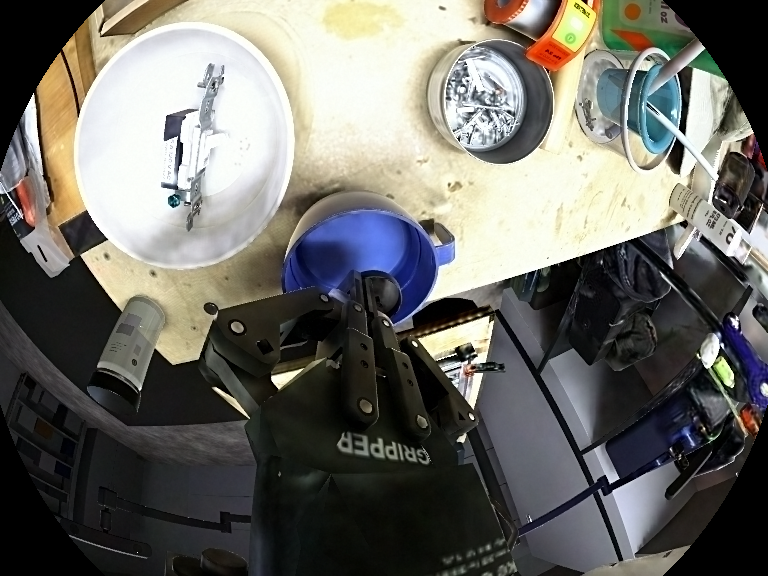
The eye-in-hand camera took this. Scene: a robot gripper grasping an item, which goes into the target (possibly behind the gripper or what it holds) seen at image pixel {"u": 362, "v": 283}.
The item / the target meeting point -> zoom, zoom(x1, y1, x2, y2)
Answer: zoom(190, 110, 520, 440)
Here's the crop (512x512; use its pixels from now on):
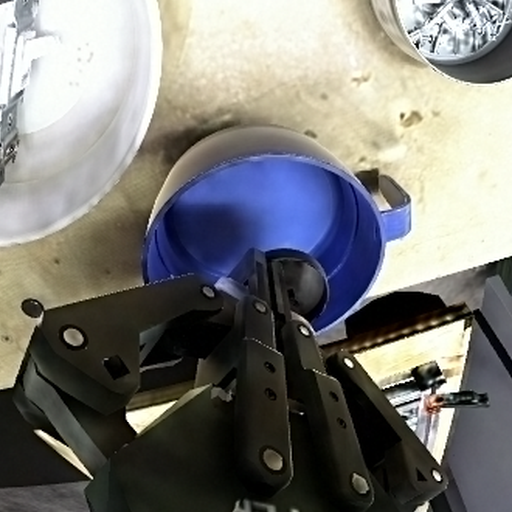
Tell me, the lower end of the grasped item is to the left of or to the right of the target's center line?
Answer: Right
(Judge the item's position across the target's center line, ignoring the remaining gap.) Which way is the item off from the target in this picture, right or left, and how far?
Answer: Right, 4.0 mm
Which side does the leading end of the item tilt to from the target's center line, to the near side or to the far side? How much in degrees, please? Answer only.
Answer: Far side, 7 degrees
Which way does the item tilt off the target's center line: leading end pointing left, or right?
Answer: Right
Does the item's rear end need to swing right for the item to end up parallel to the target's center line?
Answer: Yes
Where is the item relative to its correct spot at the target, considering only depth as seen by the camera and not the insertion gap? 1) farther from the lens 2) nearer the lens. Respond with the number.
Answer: 1
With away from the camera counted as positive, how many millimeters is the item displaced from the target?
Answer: 5.3 mm
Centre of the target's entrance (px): [268, 269]
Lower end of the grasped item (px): [281, 286]
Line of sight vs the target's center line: 41 degrees
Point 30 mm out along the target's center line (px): [280, 320]
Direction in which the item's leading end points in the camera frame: [-0.12, -0.56, 0.82]
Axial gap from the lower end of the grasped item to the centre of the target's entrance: 6.5 mm
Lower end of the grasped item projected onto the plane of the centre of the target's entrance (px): [279, 276]
